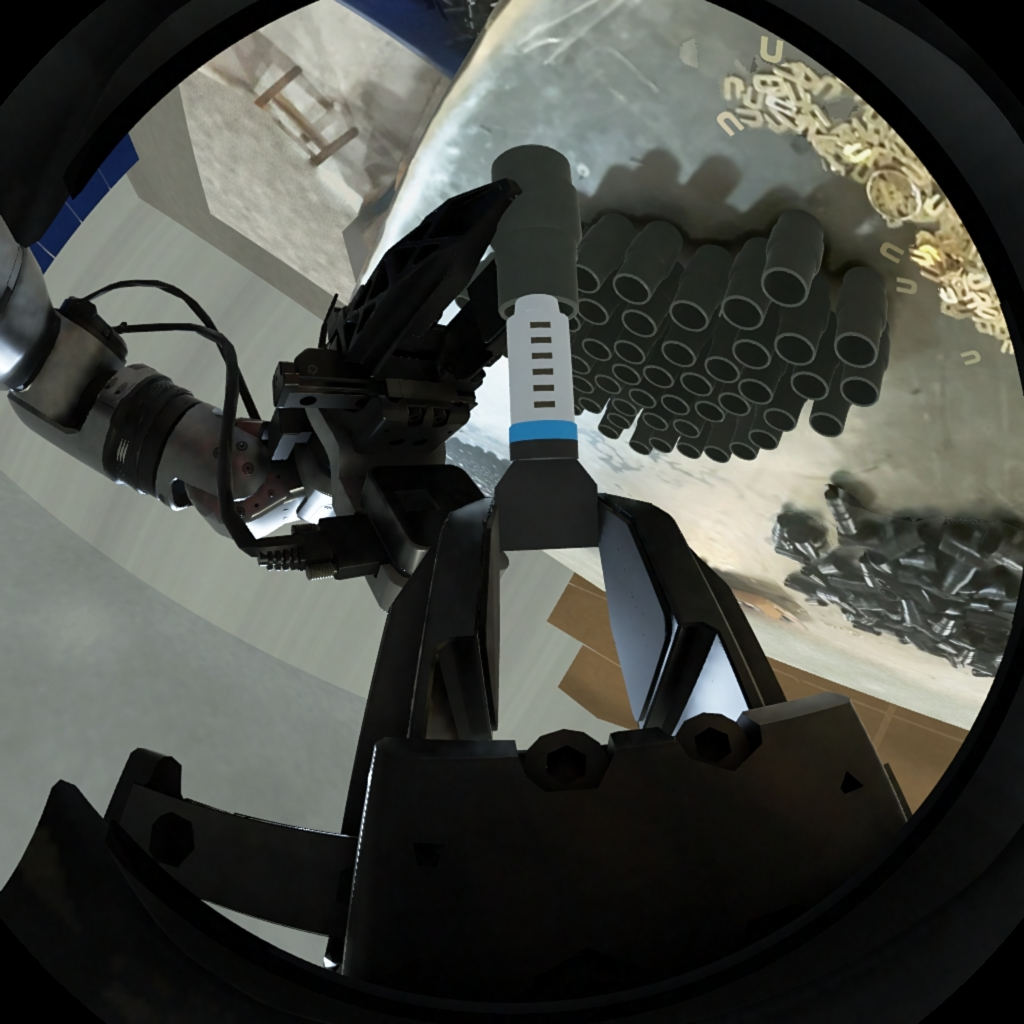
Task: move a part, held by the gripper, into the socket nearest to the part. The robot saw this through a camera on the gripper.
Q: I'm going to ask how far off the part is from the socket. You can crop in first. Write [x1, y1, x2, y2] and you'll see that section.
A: [370, 240, 720, 590]
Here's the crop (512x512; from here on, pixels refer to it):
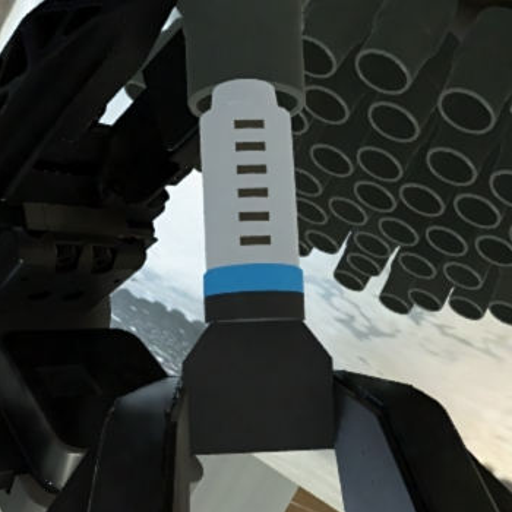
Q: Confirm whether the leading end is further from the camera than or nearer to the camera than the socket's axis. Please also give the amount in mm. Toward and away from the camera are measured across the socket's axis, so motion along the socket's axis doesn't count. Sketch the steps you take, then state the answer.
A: Leading end at (243, 91), socket at (247, 107)
Gap along the axis ≈ 1.3 mm
Pushed straight in, it lands at (243, 84)
Its miss has a component of 23.3 px nearer to the camera
Scale that way ≈ 2.18 px/mm
Offset = 23.3 / 2.18 = 10.7 mm
Final answer: nearer, 10.7 mm
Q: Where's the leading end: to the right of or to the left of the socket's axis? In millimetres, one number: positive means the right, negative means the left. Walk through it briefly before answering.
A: Leading end at (243, 91), socket at (247, 107)
Gap along the axis ≈ 1.3 mm
Pushed straight in, it lands at (243, 84)
Its miss has a component of 2.8 px to the left
Scale that way ≈ 5.88 px/mm
Offset = 2.8 / 5.88 = 0.5 mm
Final answer: -0.5
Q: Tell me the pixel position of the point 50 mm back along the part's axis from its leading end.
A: (258, 399)
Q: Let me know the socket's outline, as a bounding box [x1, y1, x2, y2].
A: [195, 87, 298, 124]
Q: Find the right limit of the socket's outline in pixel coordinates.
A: (299, 105)
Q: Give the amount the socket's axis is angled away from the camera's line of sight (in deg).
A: 68 deg
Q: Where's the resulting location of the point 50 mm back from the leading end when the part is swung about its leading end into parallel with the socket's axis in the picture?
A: (255, 399)
